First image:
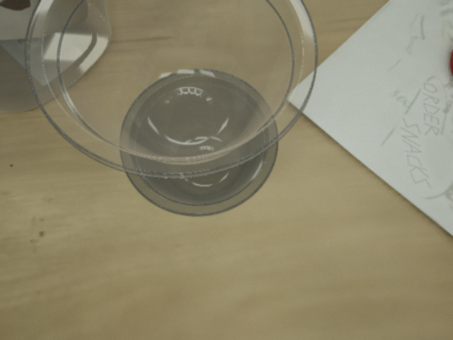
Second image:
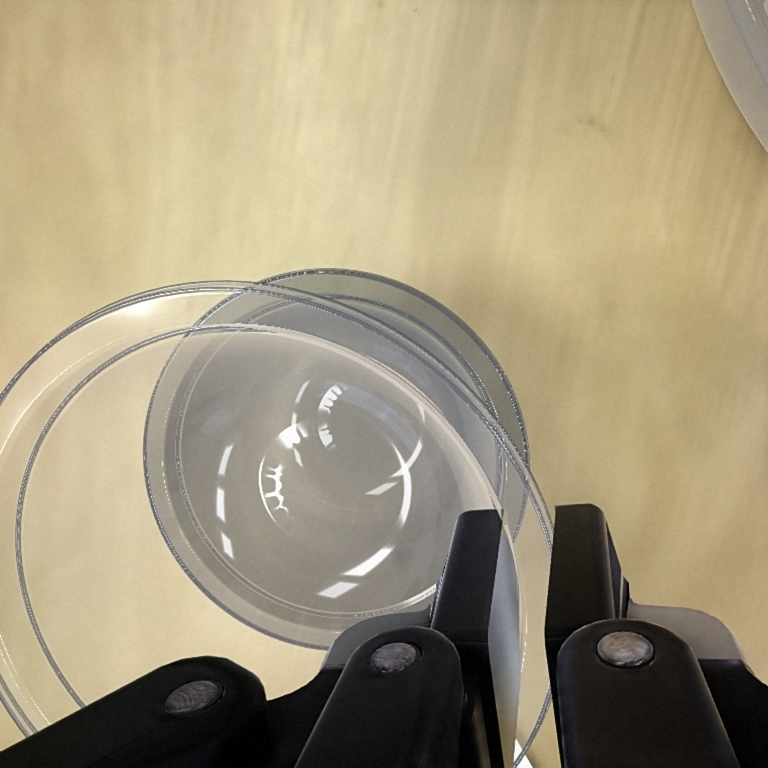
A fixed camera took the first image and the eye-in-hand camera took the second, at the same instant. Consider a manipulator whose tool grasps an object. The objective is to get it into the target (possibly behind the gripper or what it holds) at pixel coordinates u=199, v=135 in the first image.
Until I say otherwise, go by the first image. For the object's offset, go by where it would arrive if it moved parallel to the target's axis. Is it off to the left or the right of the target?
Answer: left

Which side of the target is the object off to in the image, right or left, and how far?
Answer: Left, 2.7 mm

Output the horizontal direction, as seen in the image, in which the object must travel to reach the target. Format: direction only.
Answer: right

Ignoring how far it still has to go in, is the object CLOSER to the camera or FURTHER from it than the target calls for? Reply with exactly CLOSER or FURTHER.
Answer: FURTHER

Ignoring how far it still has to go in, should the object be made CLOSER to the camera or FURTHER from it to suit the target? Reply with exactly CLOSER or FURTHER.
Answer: CLOSER

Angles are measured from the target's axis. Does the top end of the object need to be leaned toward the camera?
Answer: No

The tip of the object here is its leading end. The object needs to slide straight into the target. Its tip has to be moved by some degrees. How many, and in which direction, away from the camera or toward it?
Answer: 2.6 degrees, toward the camera.

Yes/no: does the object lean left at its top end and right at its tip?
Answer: no

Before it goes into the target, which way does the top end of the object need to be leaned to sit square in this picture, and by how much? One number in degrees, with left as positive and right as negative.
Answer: 3.0°

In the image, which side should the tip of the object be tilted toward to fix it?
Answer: Right
